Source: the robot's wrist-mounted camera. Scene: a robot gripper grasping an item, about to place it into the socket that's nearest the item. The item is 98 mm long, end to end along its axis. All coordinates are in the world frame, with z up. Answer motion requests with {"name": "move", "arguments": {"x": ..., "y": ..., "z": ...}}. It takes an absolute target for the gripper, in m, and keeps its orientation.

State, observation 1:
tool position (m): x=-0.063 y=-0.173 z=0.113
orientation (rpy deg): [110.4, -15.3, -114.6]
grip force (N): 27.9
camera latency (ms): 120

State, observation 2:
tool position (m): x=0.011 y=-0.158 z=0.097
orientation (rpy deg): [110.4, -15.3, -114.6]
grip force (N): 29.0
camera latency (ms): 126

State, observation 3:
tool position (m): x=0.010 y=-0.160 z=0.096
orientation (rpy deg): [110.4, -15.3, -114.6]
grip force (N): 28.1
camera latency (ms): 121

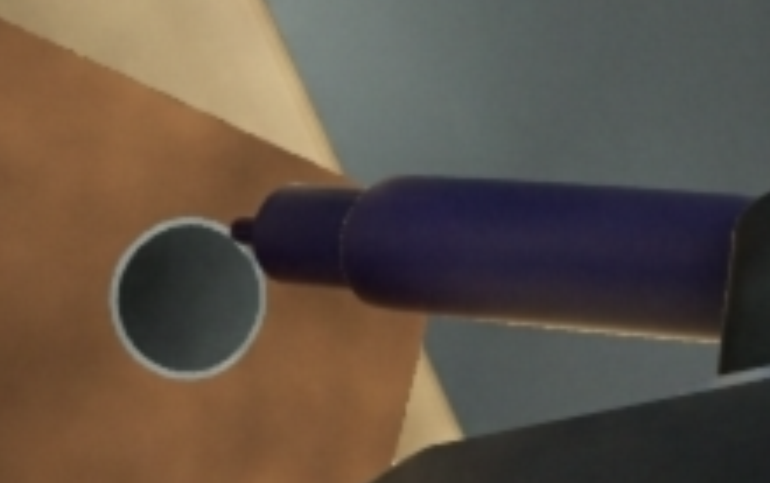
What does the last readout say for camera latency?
121 ms
